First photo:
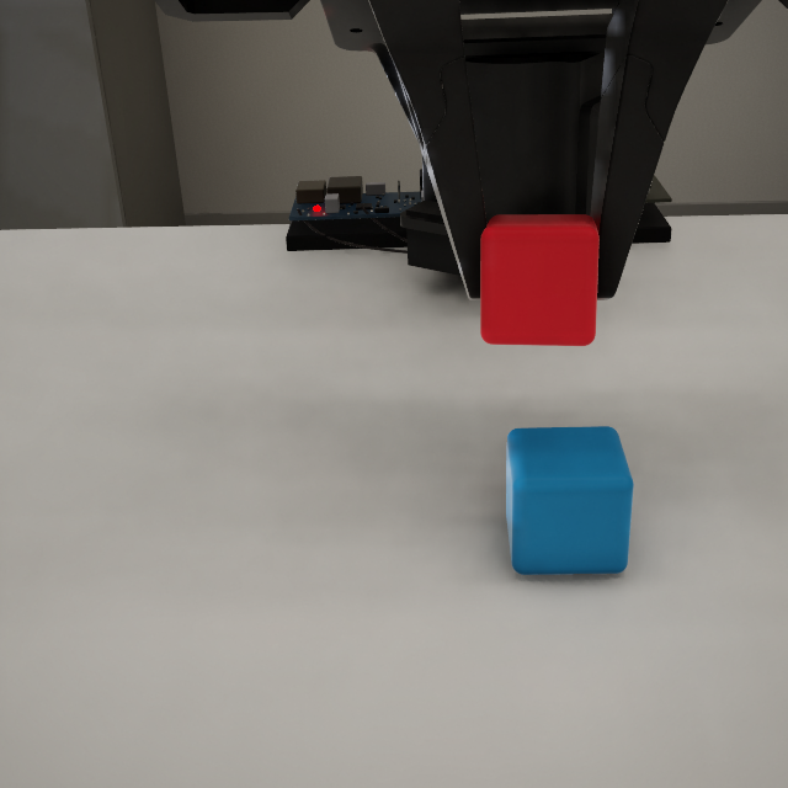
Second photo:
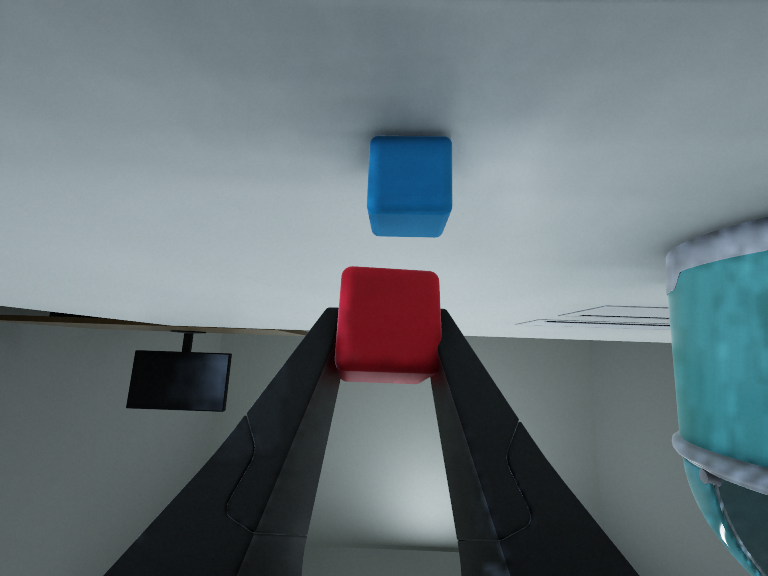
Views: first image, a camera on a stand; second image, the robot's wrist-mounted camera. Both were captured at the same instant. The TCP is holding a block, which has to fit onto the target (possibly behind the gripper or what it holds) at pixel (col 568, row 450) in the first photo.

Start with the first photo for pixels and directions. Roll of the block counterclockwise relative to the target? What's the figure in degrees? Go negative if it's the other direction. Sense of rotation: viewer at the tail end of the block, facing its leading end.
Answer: -7
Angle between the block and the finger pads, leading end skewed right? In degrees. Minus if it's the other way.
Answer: 0
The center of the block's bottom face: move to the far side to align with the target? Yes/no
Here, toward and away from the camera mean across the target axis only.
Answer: No
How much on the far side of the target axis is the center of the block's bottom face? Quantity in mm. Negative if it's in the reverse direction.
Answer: 12.9
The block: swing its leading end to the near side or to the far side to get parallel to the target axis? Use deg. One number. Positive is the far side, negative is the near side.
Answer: 12
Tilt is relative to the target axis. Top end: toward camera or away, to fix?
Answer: toward
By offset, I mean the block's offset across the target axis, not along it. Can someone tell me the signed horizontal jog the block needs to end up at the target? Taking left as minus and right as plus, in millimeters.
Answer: +7.5 mm
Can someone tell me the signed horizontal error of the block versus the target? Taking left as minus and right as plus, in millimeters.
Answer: -7.5 mm
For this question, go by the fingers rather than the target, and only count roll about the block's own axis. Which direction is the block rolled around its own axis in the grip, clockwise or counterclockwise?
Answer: Clockwise
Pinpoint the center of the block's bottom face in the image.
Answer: (538, 334)
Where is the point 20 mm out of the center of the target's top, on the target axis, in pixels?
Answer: (571, 371)
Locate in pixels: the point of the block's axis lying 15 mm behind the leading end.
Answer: (539, 269)
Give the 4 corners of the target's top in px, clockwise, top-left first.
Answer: (508, 425), (615, 422), (633, 478), (516, 480)
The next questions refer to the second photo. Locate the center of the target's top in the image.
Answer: (407, 226)
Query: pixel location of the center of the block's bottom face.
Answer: (387, 284)
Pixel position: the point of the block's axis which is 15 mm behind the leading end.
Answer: (385, 336)
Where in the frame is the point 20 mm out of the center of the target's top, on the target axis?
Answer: (406, 284)
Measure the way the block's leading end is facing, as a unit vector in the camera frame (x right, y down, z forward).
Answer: [0.03, -0.93, 0.38]
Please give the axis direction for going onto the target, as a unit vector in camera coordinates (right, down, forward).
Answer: [0.03, -0.98, 0.18]
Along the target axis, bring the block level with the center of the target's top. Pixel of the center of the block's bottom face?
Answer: (389, 209)
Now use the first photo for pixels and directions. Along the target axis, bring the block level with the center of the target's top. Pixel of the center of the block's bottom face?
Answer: (536, 421)
